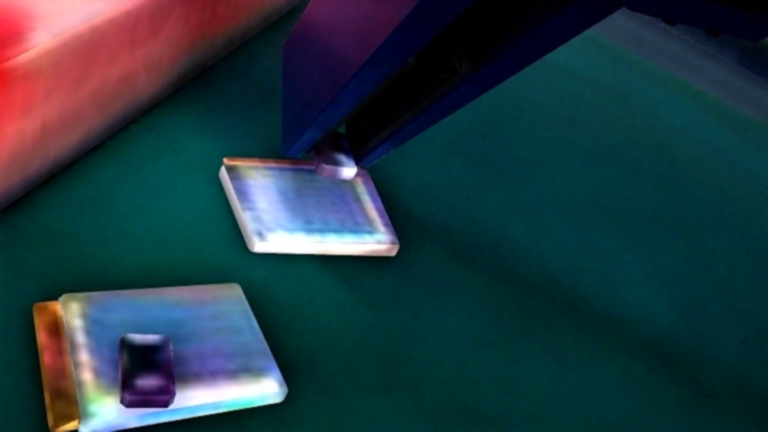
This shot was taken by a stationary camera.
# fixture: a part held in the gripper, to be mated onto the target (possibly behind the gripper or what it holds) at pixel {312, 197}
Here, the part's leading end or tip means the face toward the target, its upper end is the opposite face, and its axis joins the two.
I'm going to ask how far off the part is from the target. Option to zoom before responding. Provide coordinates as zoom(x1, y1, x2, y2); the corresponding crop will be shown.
zoom(150, 60, 450, 360)
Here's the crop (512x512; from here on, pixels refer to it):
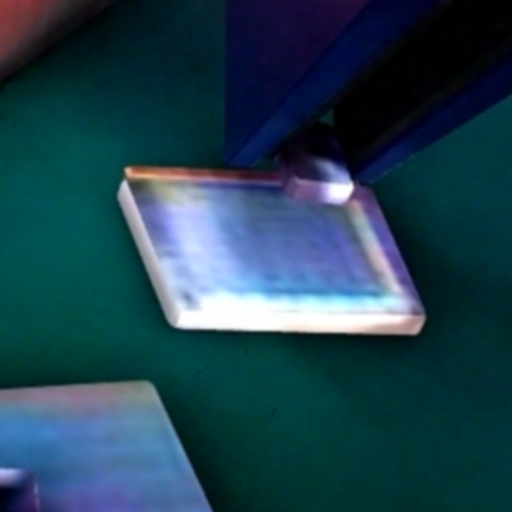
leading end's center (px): (307, 167)
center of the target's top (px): (276, 234)
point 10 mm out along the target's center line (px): (299, 178)
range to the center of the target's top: 19.3 cm
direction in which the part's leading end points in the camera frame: [-0.36, 0.72, 0.59]
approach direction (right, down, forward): [-0.35, 0.73, 0.59]
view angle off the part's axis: 56 deg
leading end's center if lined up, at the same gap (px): (312, 146)
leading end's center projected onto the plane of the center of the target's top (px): (271, 255)

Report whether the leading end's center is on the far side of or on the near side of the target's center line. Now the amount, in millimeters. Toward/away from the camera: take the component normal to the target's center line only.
near side, 5 mm

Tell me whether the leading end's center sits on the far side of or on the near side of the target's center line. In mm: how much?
near side, 5 mm

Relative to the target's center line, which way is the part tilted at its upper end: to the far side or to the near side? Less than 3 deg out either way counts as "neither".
neither
